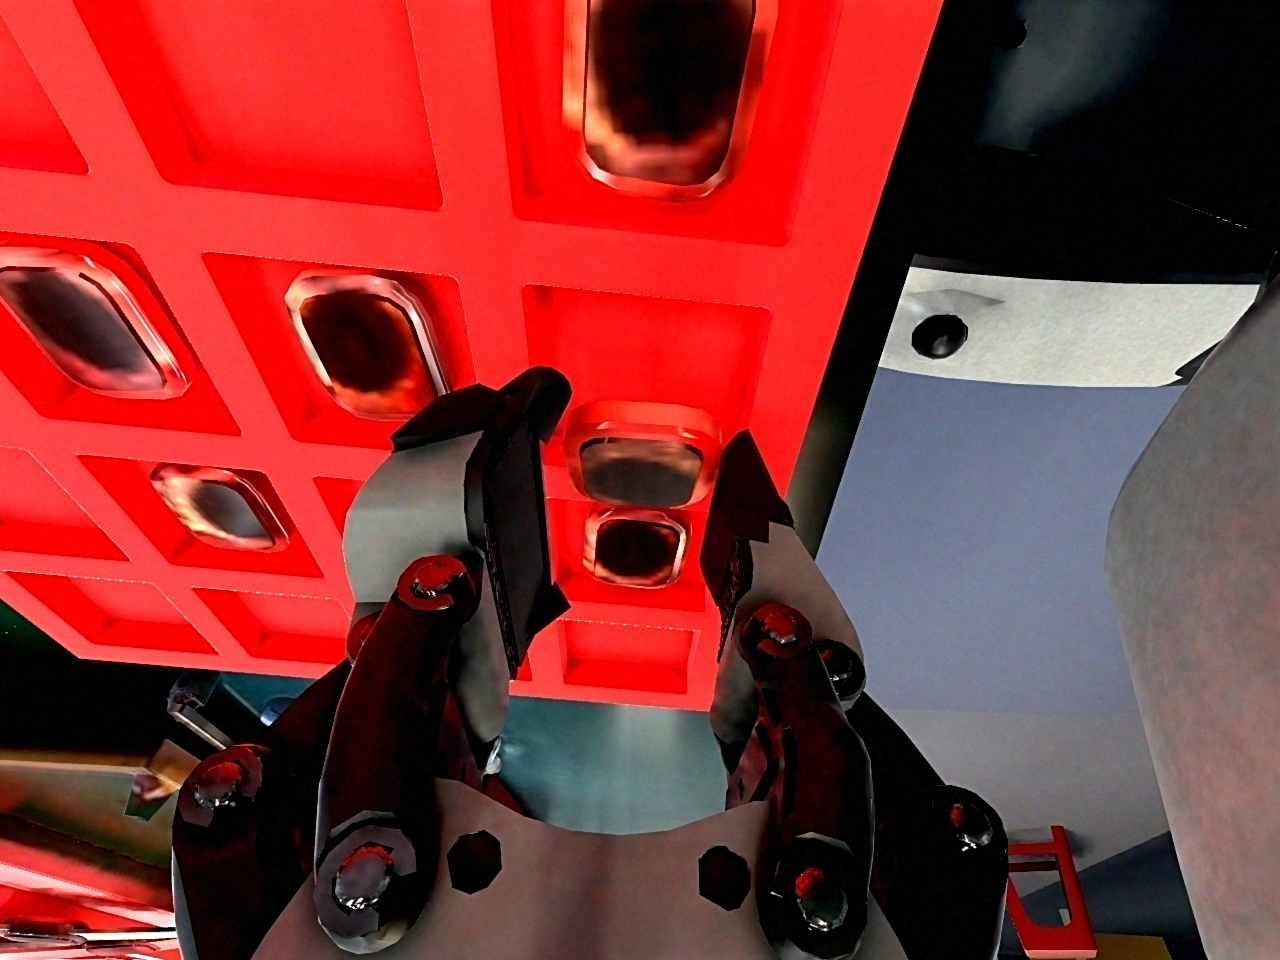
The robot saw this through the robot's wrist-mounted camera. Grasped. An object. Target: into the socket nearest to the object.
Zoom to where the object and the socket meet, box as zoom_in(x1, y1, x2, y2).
zoom_in(370, 70, 900, 600)
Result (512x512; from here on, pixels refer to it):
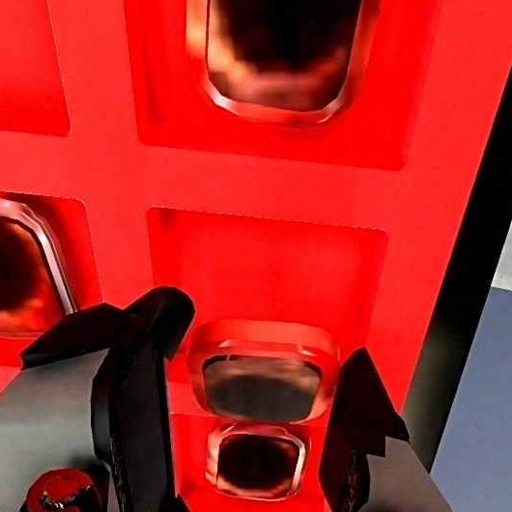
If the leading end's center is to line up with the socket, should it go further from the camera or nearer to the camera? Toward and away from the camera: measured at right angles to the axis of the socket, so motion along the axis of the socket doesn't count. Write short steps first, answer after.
Leading end at (263, 357), socket at (262, 315)
Gap along the axis ≈ 11.5 mm
Pushed straight in, it lands at (265, 326)
Its miss has a component of 10.1 px further from the camera
Scale that way ≈ 3.23 px/mm
Offset = 10.1 / 3.23 = 3.1 mm
Answer: nearer
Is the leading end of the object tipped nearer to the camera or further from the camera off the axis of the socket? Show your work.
If it were straight, the object would be seen about 42° from end-on
It's seen about 62° from end-on
Its back end leans 62 - 42 = 20° further from the camera, so its leading end points nearer to the camera
Answer: nearer
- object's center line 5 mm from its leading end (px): (261, 377)
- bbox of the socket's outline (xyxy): [146, 206, 397, 399]
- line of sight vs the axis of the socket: 38°
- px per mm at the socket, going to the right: 4.1
